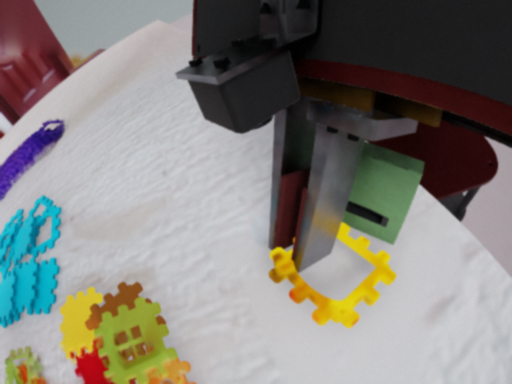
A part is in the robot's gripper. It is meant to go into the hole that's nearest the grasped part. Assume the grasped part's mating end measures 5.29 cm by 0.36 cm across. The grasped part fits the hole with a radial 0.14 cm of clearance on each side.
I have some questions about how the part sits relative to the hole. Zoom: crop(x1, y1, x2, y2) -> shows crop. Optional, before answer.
crop(272, 140, 512, 380)
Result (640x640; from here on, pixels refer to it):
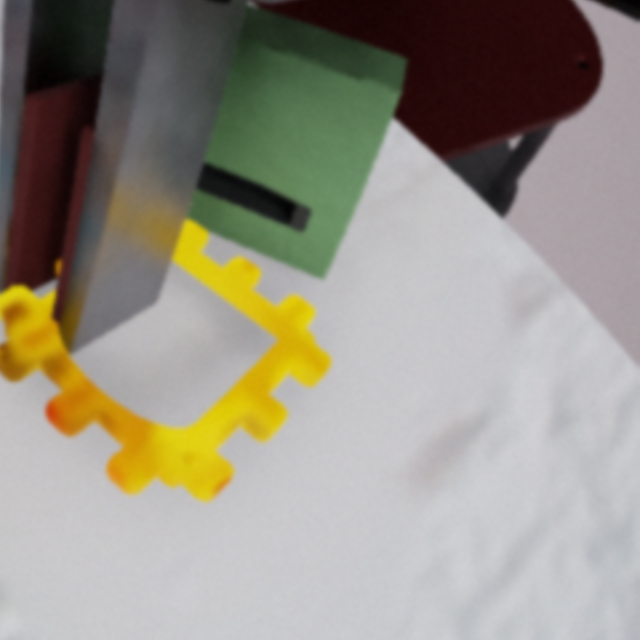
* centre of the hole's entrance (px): (169, 163)
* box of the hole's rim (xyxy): [54, 112, 293, 222]
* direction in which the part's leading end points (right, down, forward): [0.79, -0.38, 0.47]
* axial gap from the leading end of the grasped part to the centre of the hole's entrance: 6.5 mm
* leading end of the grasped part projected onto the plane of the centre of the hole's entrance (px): (259, 247)
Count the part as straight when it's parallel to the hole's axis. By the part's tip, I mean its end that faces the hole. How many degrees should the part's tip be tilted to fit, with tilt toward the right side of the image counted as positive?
-15°
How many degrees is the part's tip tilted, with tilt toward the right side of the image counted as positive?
15°
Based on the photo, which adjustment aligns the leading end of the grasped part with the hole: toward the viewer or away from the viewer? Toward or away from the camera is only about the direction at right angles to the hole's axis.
toward
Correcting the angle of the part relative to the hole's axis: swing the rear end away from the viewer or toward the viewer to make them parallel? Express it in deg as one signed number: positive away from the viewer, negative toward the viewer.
-6
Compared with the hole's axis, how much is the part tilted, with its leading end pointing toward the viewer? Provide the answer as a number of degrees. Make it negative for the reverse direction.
+6
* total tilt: 16°
